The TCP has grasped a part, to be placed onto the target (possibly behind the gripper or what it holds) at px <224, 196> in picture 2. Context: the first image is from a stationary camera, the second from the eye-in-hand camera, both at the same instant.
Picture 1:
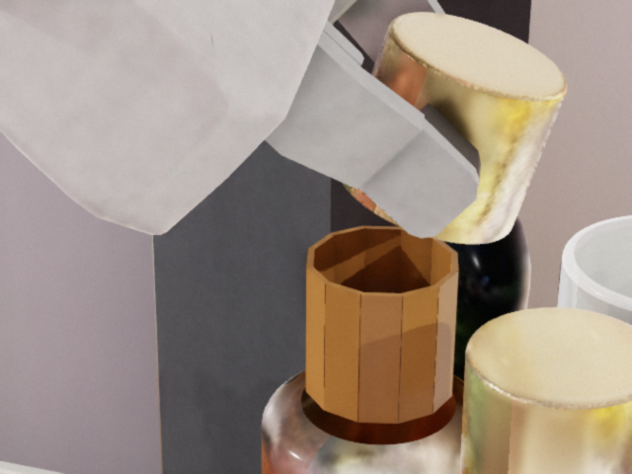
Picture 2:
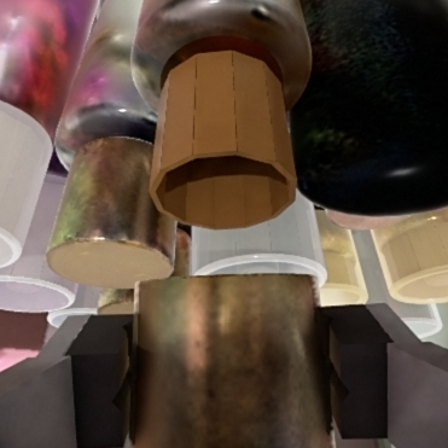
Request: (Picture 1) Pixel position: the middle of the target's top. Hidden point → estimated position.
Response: (382, 258)
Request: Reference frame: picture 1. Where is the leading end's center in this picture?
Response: (425, 194)
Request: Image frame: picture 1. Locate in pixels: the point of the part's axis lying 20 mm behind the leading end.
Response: (456, 114)
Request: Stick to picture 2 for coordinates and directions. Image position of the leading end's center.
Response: (226, 279)
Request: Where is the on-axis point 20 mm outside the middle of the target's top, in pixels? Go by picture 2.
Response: (226, 282)
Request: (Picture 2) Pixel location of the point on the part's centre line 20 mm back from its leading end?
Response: (230, 383)
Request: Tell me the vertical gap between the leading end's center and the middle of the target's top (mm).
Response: 16.2
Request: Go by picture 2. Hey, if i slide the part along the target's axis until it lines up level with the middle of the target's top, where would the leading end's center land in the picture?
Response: (224, 215)
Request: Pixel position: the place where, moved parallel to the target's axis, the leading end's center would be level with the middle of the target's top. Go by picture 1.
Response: (422, 261)
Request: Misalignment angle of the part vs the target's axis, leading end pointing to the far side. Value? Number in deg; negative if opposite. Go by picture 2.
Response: -16.8
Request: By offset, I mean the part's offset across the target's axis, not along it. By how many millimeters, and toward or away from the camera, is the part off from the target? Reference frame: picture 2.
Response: 8.9 mm away from the camera.
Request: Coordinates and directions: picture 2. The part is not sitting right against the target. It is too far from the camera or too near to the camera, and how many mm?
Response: Too far from the camera, by 8.9 mm.
